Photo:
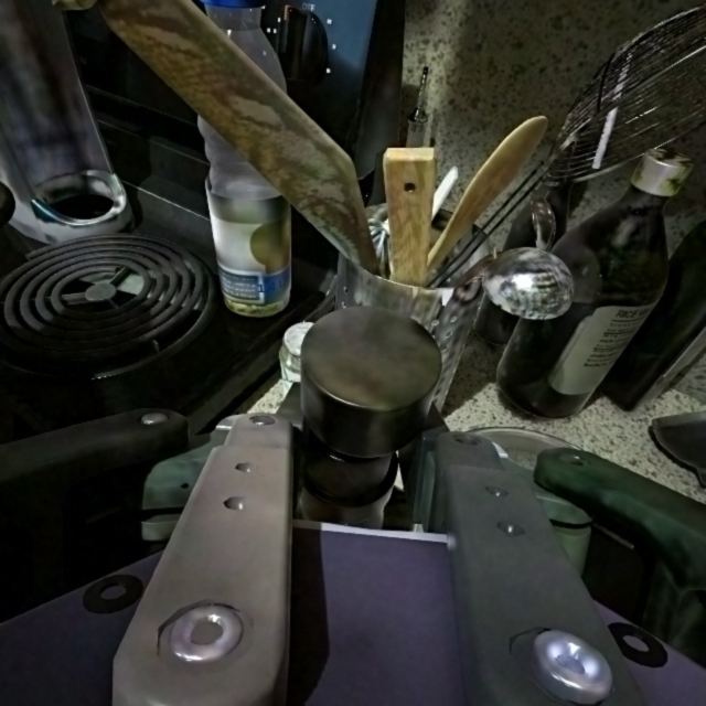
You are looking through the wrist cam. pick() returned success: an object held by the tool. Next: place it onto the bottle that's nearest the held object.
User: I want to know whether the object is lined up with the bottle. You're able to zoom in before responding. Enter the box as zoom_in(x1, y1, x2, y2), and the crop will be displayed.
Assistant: zoom_in(240, 320, 450, 530)
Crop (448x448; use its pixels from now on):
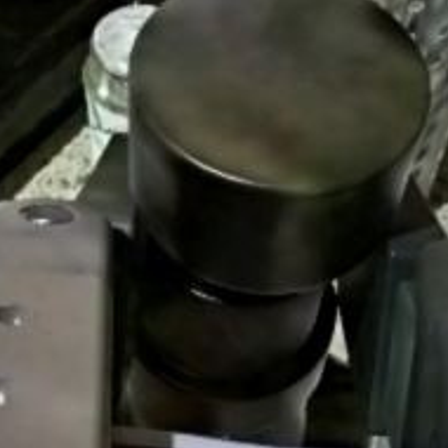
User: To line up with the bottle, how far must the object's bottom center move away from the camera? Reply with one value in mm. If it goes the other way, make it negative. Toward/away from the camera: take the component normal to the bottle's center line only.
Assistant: 3
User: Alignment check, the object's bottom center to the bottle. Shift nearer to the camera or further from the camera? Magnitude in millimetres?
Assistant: Further, 3 mm
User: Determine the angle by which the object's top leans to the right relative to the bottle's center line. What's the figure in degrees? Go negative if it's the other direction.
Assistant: 0
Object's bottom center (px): (263, 182)
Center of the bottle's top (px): (238, 217)
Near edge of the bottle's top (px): (224, 305)
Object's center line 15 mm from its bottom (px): (276, 93)
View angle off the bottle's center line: 36°
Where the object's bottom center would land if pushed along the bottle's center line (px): (254, 238)
